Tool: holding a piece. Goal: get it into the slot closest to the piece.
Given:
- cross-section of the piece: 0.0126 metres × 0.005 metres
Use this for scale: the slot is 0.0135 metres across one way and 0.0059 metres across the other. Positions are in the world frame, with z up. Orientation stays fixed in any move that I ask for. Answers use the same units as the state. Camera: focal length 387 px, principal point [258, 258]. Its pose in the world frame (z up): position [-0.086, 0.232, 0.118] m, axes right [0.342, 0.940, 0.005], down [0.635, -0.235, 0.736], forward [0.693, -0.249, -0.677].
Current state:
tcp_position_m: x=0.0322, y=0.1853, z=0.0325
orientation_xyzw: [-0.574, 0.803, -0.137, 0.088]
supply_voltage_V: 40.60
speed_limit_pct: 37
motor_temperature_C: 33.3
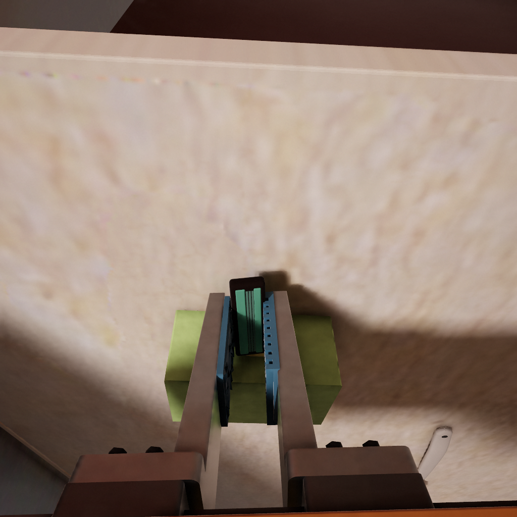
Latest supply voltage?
40.60 V
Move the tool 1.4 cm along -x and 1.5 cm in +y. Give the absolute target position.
x=0.0182, y=0.2003, z=0.0325
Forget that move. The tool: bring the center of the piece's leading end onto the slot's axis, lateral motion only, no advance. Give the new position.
x=0.0338, y=0.1887, z=0.0296
